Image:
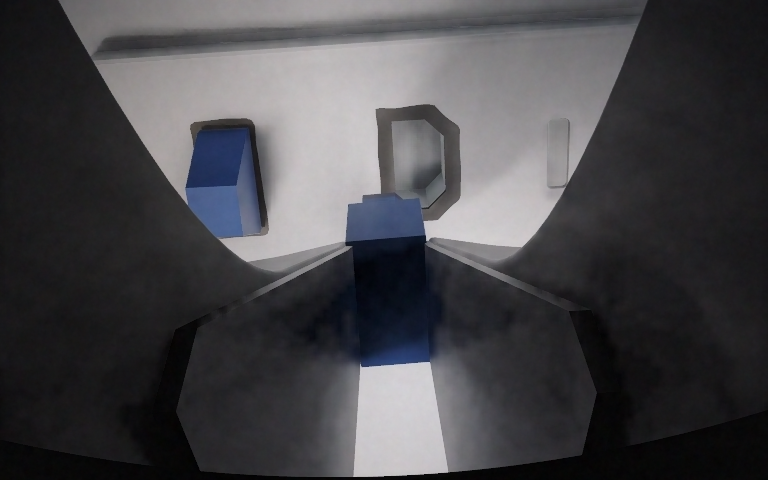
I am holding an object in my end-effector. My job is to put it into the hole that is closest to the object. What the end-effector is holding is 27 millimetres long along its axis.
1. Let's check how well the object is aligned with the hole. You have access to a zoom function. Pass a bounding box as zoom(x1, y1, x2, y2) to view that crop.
zoom(270, 0, 580, 310)
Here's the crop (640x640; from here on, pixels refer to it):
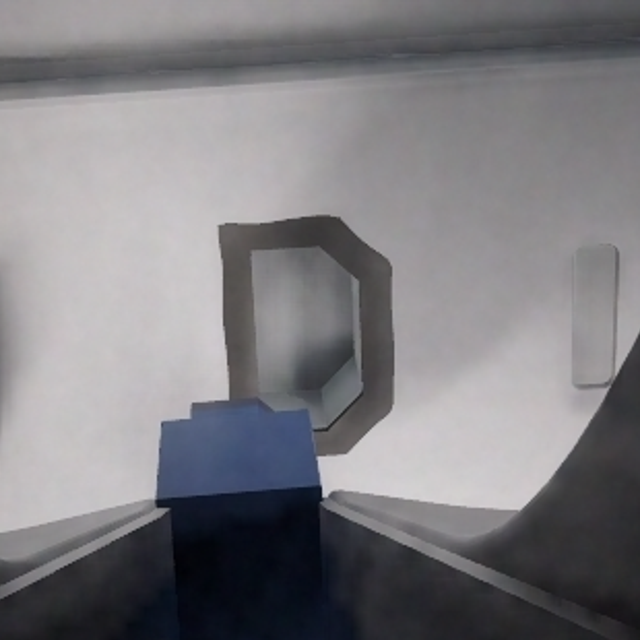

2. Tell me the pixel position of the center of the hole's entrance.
[308, 341]

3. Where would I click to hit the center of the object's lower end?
[245, 488]

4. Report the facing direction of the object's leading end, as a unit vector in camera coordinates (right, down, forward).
[-0.01, -0.38, 0.93]

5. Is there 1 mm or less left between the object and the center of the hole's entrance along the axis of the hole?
no

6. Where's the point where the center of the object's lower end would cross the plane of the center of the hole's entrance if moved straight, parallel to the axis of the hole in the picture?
[243, 419]

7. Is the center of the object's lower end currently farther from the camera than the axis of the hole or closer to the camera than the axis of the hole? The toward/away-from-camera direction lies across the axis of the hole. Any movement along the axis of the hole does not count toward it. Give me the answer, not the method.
farther

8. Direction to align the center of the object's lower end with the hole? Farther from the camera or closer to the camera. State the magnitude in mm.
closer, 7.3 mm

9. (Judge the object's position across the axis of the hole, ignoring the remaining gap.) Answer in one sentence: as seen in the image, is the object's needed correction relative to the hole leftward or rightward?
Its needed correction is rightward.

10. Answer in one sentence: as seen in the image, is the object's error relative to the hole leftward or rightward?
Its error is leftward.

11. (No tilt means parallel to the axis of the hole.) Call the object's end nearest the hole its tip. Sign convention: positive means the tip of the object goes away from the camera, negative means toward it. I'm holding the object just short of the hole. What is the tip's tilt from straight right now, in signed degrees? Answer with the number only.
2

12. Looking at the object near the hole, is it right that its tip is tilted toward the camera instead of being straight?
No
